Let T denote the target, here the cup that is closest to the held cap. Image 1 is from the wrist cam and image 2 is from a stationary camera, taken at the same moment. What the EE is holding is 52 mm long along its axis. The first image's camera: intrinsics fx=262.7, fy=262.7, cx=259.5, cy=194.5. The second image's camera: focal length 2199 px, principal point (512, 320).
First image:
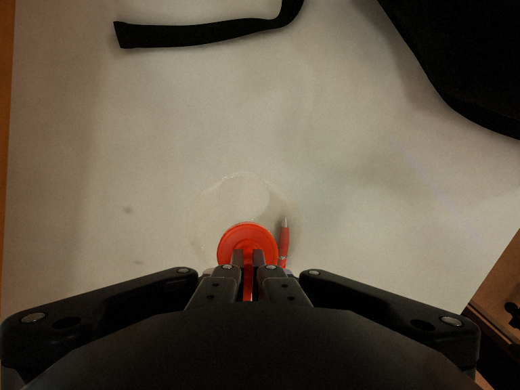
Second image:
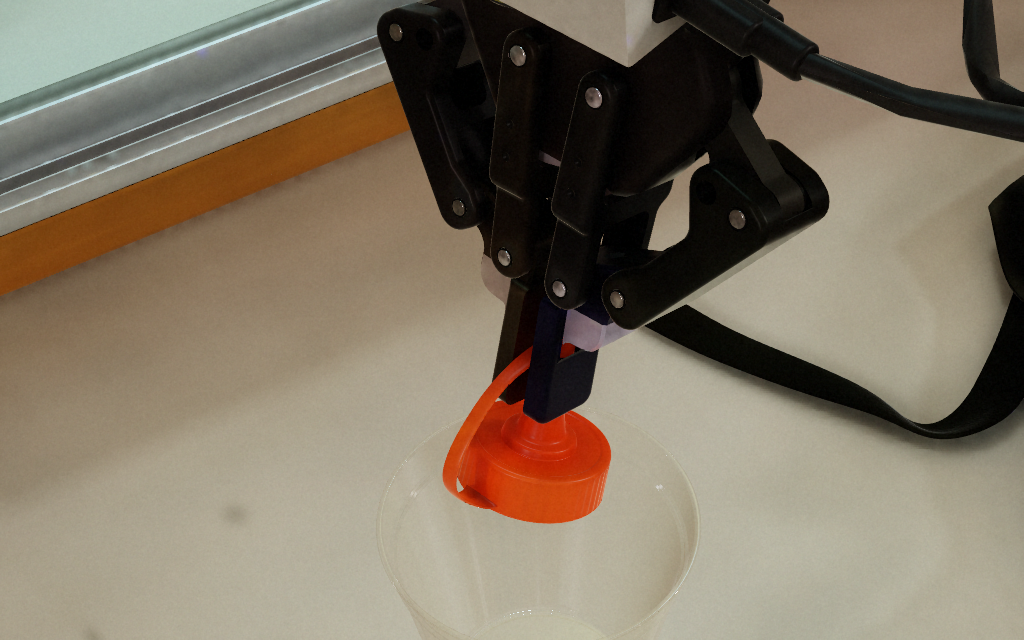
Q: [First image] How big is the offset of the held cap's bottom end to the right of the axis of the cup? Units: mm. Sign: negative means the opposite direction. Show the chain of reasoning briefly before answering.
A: Leading end at (247, 252), cup at (245, 230)
Gap along the axis ≈ 23.3 mm
Pushed straight in, it lands at (246, 236)
Its miss has a component of 0.8 px to the right
Scale that way ≈ 1.27 px/mm
Offset = 0.8 / 1.27 = 0.6 mm
=> 0.6
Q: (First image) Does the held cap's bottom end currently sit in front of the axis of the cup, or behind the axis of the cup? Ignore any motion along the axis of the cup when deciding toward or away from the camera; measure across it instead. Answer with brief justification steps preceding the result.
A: The first image: leading end at (247, 252), cup at (245, 230)
The second image: leading end at (527, 480), cup at (538, 520)
Let g be the gap along the axis, d the offset away from the first image's camera, and s the offset to the right in the first image
s ≈ 0.6 mm
In the first image it looks 15.3 mm out along the axis: 0.44 g + 0.9 d = 15.3
In the second image it looks 11.0 mm out along the axis: 0.63 g - 0.61 d - 0.48 s = 11.0
Solving: g = 23.3 mm, d = 5.6 mm
=> behind
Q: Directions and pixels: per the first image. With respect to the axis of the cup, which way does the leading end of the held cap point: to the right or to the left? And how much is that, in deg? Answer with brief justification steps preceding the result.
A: Leading end at (247, 252)
50 mm back along its center line: (248, 272)
If it were straight, that would be at (250, 301)
The difference has a component of 0.6 px to the left
At about 1.91 px/mm, that's 0.6 / 1.91 = 0.3 mm
Its tail end leans asin(0.3 / 50) = 0° that way
=> 0 deg
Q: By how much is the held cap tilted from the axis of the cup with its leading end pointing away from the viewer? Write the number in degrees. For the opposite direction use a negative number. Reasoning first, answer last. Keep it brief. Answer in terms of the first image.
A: Leading end at (247, 252)
50 mm back along its center line: (248, 272)
If it were straight, that would be at (250, 301)
The difference has a component of 26.3 px toward the viewer
At about 1.59 px/mm, that's 26.3 / 1.59 = 16.5 mm
Its tail end leans asin(16.5 / 50) = 19° that way, so its leading end points away from the viewer
=> 19
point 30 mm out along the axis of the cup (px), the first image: (246, 250)
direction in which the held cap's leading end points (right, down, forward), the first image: [-0.06, 0.01, 1.00]
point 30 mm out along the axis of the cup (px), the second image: (537, 450)
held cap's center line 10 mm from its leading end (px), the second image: (533, 450)
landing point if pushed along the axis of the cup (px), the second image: (528, 533)
